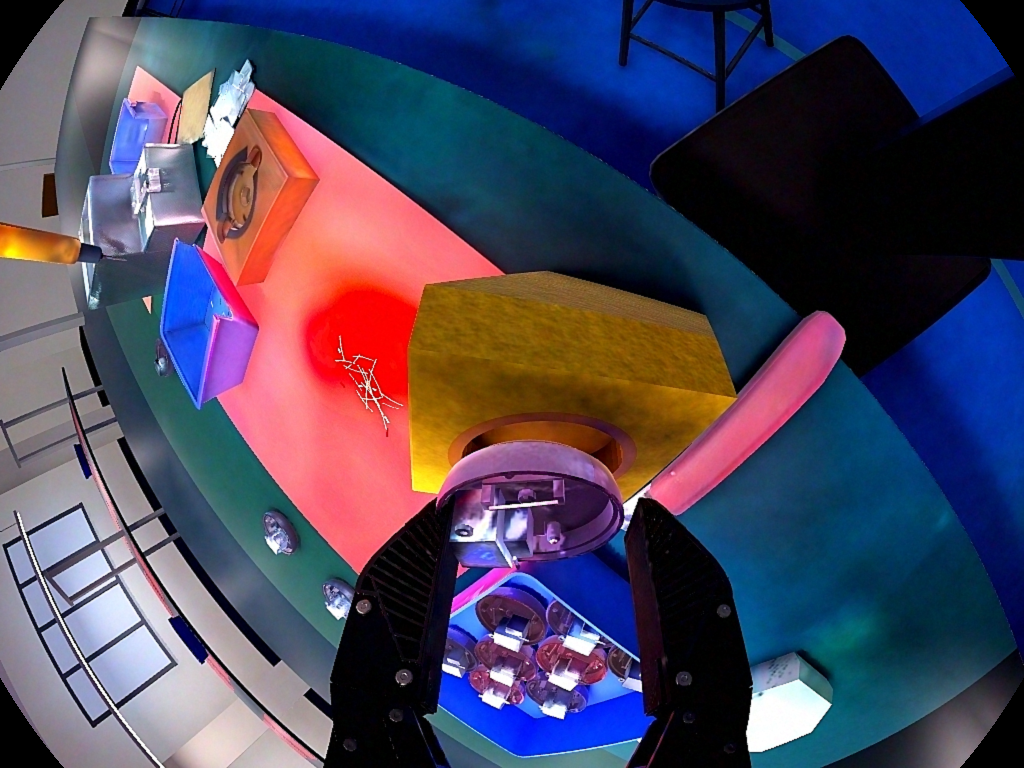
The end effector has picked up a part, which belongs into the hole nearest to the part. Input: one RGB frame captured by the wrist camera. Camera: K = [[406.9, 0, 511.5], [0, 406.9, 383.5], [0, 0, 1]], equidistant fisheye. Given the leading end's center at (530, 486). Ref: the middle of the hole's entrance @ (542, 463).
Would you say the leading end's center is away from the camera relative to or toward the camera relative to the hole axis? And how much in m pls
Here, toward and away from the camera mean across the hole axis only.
Toward, 0.0108 m
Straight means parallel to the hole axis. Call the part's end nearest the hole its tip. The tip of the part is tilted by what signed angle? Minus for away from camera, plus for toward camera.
-11°
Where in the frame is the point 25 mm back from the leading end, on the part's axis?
(528, 549)
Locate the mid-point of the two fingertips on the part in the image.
(530, 505)
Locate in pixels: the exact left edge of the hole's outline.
(462, 463)
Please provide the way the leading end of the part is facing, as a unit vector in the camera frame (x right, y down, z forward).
[0.05, -0.67, 0.74]
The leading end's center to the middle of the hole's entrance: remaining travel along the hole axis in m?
0.0147 m
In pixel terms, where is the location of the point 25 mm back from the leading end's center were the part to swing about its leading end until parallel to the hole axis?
(529, 553)
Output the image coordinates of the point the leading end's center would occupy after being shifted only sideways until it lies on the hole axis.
(542, 497)
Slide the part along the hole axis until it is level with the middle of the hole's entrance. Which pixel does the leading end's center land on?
(530, 451)
